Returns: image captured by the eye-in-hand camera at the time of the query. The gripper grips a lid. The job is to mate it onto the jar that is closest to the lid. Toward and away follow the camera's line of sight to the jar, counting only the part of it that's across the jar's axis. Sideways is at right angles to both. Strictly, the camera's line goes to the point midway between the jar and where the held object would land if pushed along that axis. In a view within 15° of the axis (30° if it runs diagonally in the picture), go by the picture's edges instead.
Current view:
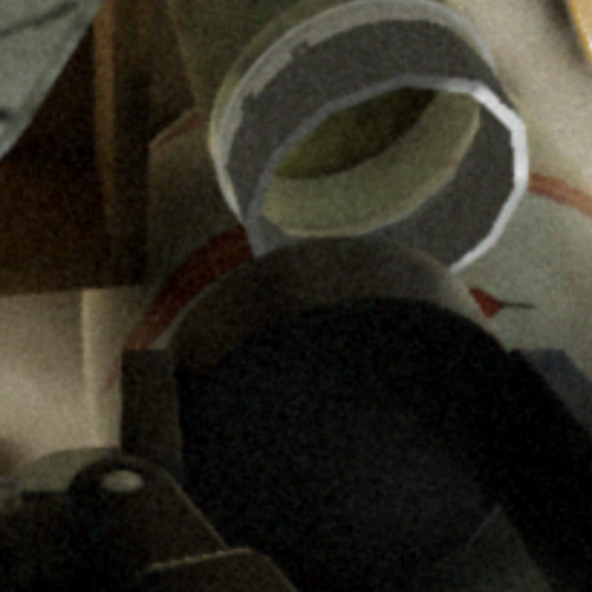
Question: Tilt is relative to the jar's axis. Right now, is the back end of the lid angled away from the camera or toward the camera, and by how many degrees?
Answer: Toward the camera, 15 degrees

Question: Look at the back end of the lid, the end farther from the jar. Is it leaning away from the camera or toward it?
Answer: Toward it

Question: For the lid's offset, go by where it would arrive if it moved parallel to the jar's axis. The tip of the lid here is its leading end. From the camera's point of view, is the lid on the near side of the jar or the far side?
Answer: The far side.

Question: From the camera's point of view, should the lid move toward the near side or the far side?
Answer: Toward the near side.

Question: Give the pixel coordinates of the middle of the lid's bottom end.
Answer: (317, 392)

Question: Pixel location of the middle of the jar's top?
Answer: (387, 205)

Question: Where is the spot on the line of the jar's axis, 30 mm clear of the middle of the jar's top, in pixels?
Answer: (443, 332)

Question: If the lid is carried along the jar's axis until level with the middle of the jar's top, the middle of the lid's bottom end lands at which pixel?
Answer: (280, 278)

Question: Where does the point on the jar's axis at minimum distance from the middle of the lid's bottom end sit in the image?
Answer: (437, 318)
